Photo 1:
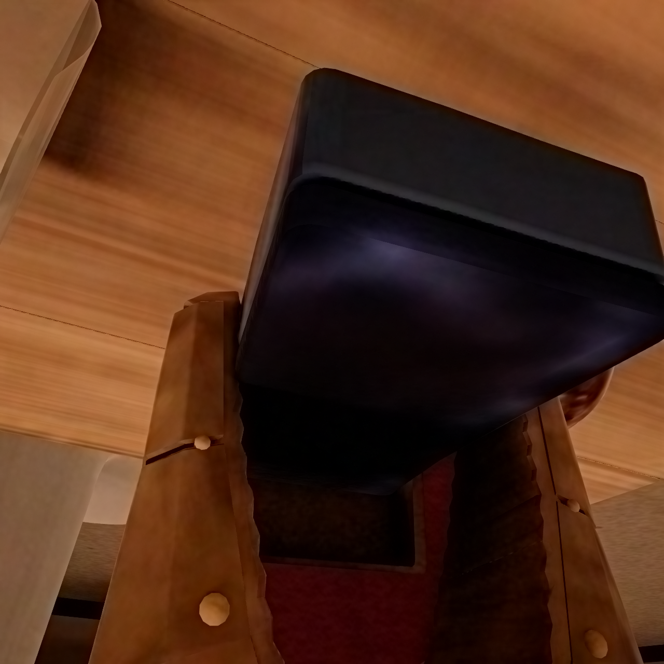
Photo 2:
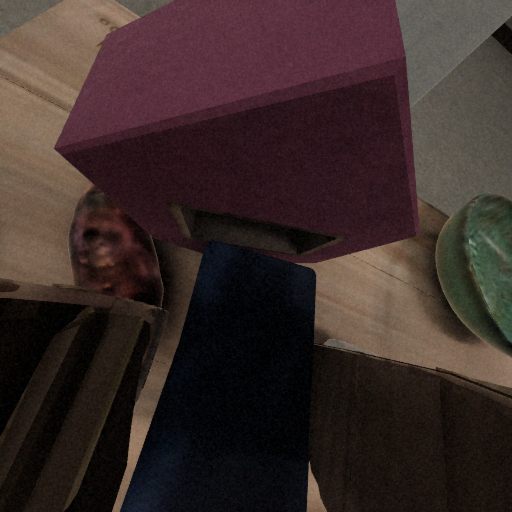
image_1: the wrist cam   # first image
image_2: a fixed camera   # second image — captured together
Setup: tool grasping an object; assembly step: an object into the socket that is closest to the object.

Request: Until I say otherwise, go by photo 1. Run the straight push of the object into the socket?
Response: Not yet. Tilt the object's rear end 8.7° to the left and 3.4° further from the camera, pivoting on its leading end. Move the object 1.07 cm to the right and 1.57 cm nearer to the camera. Then slide it straight in.
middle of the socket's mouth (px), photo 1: [318, 504]
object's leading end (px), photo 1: [305, 440]
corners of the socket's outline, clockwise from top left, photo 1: [226, 445], [411, 463], [415, 567], [211, 551]
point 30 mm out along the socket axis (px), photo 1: [332, 471]
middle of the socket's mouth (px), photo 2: [256, 237]
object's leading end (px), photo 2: [258, 261]
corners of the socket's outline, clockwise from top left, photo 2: [179, 206], [338, 238], [298, 254], [191, 237]
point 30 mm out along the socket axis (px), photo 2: [250, 303]
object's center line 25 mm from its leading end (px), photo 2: [249, 306]
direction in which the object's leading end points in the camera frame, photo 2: [0.19, -0.92, 0.35]
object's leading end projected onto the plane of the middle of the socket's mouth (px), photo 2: [259, 249]
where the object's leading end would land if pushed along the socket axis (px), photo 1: [302, 449]

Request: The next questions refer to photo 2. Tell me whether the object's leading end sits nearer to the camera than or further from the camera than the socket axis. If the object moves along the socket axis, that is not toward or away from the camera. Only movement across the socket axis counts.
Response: further
